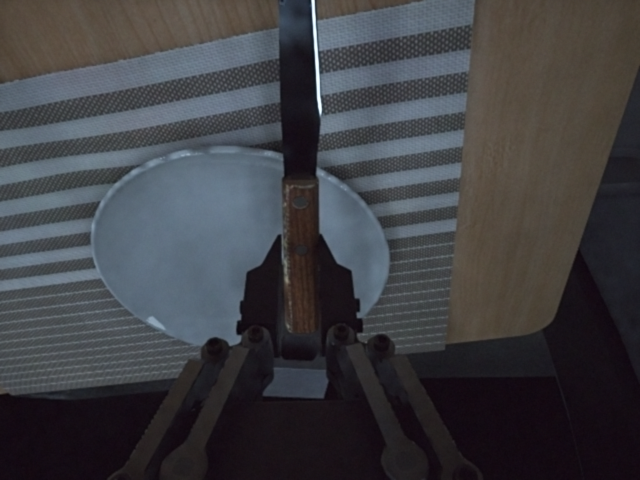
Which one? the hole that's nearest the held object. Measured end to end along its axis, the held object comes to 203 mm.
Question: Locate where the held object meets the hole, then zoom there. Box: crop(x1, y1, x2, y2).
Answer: crop(210, 230, 390, 410)
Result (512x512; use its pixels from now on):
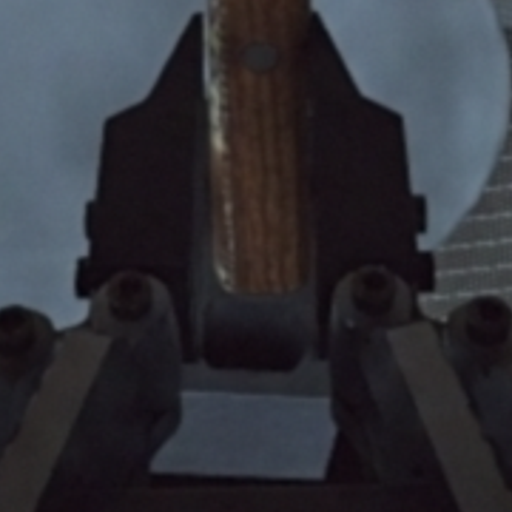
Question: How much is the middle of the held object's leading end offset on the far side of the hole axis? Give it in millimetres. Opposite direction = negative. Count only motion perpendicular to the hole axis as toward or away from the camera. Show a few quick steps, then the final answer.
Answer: Leading end at (264, 274), hole at (251, 335)
Gap along the axis ≈ 27.2 mm
Pushed straight in, it lands at (250, 349)
Its miss has a component of 13.6 px nearer to the camera
Scale that way ≈ 4.06 px/mm
Offset = 13.6 / 4.06 = 3.3 mm
=> -3.3
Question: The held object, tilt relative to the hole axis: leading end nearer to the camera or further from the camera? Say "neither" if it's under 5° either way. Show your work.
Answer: If it were straight, the held object would be seen about 36° from end-on
It's seen about 37° from end-on
Its tail end leans 37 - 36 = 1° further from the camera, so its leading end points nearer to the camera
=> neither
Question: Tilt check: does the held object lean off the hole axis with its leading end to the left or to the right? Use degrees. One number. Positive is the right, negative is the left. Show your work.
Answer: Leading end at (264, 274)
50 mm back along its center line: (261, 92)
If it were straight, that would be at (296, 101)
The difference has a component of 35.7 px to the left
At about 5.87 px/mm, that's 35.7 / 5.87 = 6.1 mm
Its tail end leans asin(6.1 / 50) = 7° that way, so its leading end points to the right
=> 7
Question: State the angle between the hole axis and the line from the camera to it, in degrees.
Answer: 33
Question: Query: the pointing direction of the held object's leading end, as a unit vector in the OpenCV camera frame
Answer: [-0.02, 0.75, 0.66]
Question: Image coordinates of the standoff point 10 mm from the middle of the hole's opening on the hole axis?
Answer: (256, 309)
